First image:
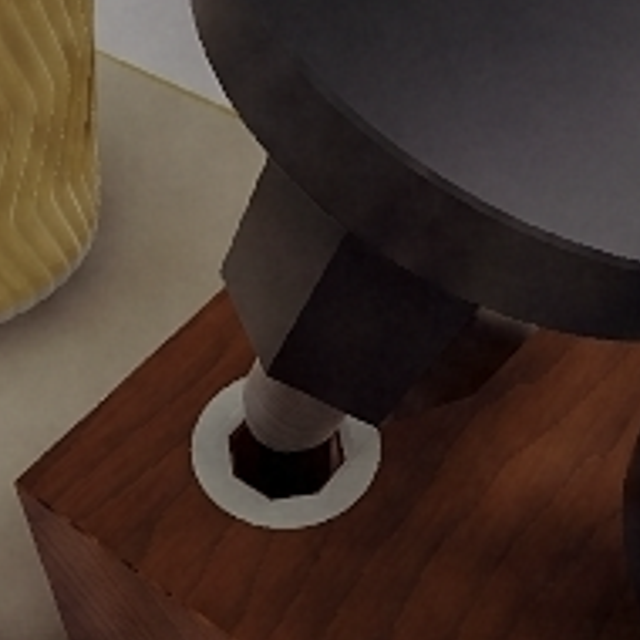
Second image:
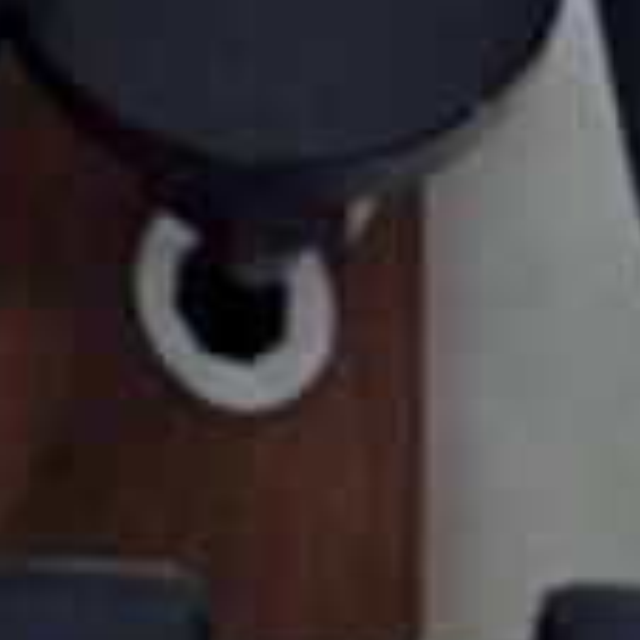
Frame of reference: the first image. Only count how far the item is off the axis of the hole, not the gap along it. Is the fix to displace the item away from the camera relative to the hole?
Yes
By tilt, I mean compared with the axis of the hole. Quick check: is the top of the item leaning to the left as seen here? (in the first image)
No.
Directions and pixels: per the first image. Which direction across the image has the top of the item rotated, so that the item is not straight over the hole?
Right
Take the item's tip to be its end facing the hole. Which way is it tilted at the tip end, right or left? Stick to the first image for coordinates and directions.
left
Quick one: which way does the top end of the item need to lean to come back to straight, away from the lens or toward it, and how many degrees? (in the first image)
Away from the lens, 11°
